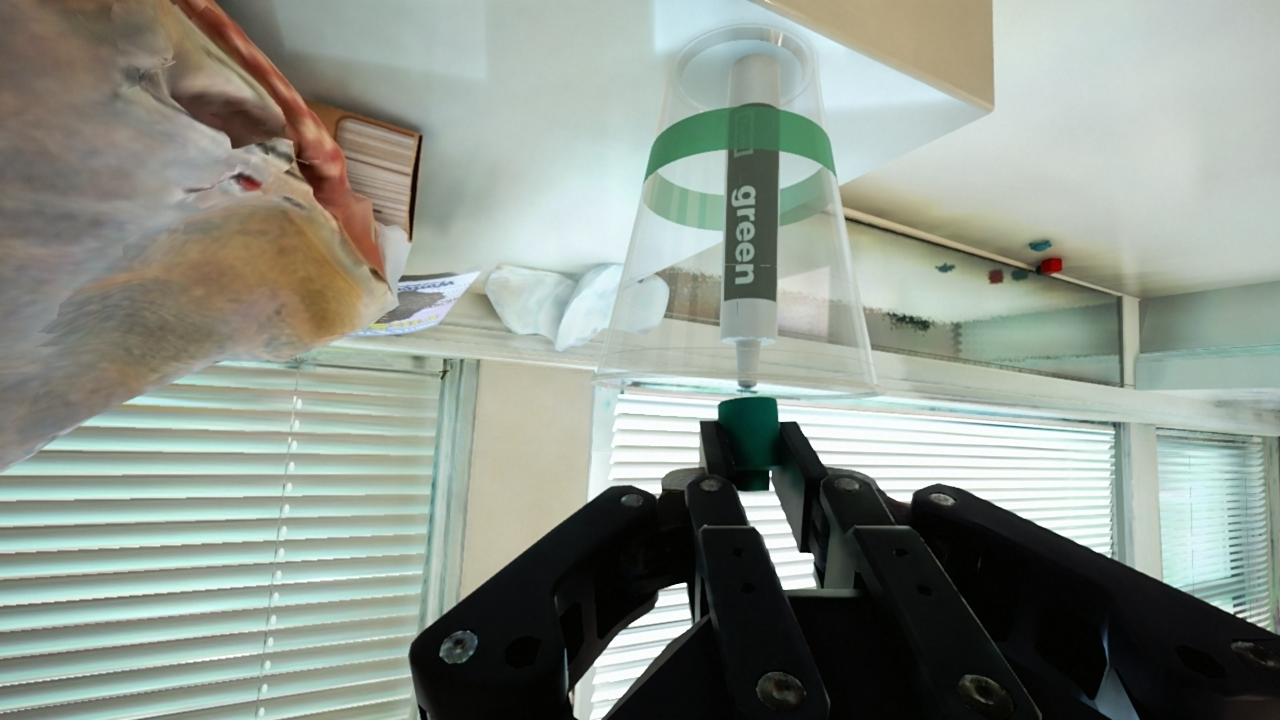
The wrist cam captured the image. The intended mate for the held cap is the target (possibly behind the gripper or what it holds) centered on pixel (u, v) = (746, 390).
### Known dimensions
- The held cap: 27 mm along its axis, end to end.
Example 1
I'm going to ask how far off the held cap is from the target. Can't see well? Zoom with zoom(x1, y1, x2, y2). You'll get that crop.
zoom(680, 370, 800, 490)
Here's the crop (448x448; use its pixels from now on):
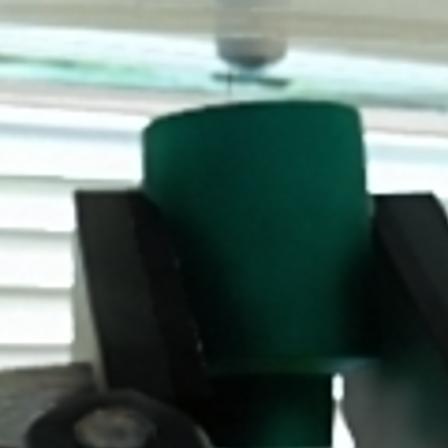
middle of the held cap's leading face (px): x=249, y=116
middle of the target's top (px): x=250, y=74
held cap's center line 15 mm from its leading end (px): x=259, y=298
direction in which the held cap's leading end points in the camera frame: [0.00, -0.96, 0.27]
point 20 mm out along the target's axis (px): x=243, y=314
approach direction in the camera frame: [0.05, -0.99, 0.11]
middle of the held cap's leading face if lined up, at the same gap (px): x=248, y=117
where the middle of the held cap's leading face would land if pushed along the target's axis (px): x=250, y=73
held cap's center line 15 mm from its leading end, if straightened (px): x=244, y=298
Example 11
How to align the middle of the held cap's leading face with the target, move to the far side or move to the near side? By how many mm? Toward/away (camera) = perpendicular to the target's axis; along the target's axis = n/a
Can't tell exactly from this view: probably between 5 mm to the near side and 16 mm to the far side. I'd look again from closer, or from another side.
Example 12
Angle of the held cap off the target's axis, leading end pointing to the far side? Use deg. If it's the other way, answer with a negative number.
8
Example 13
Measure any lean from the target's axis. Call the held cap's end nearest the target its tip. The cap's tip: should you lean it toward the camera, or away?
toward
